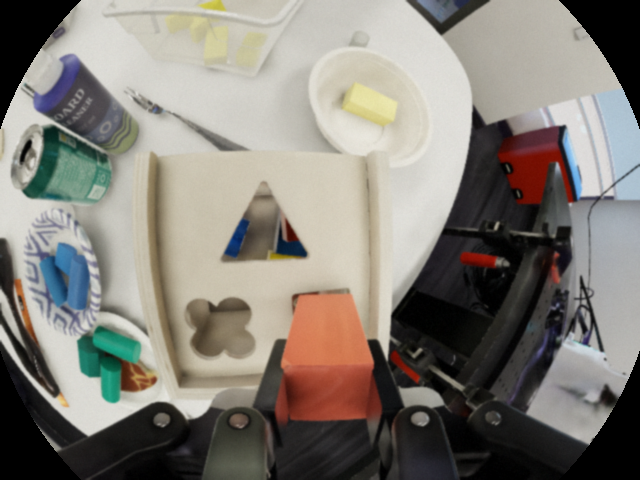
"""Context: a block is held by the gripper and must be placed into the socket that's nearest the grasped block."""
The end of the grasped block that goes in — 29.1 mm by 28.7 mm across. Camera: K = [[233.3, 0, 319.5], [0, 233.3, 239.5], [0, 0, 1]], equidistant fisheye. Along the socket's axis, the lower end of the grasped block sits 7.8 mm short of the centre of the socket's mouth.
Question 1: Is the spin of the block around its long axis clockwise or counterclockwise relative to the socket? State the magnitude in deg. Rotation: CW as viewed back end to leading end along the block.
counterclockwise, 1.0°
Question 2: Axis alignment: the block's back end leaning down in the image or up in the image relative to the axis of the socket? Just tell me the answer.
down
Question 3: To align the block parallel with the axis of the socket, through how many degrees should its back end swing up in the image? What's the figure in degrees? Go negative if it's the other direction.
5.1
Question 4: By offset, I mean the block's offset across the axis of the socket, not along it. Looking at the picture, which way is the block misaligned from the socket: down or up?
Up
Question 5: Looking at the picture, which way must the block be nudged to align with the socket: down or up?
Down
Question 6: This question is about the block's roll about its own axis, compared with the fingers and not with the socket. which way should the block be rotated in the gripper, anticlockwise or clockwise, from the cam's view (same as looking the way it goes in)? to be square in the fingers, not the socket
clockwise
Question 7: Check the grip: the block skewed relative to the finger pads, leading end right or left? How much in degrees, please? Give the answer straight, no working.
left, 0.5°
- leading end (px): [326, 317]
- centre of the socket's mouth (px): [322, 319]
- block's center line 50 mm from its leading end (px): [328, 378]
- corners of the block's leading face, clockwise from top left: [298, 294], [352, 292], [351, 337], [302, 339]
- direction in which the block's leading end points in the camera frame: [0.01, -0.15, 0.99]
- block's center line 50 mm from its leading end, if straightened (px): [368, 364]
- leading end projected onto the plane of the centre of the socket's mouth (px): [322, 312]
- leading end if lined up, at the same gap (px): [326, 324]
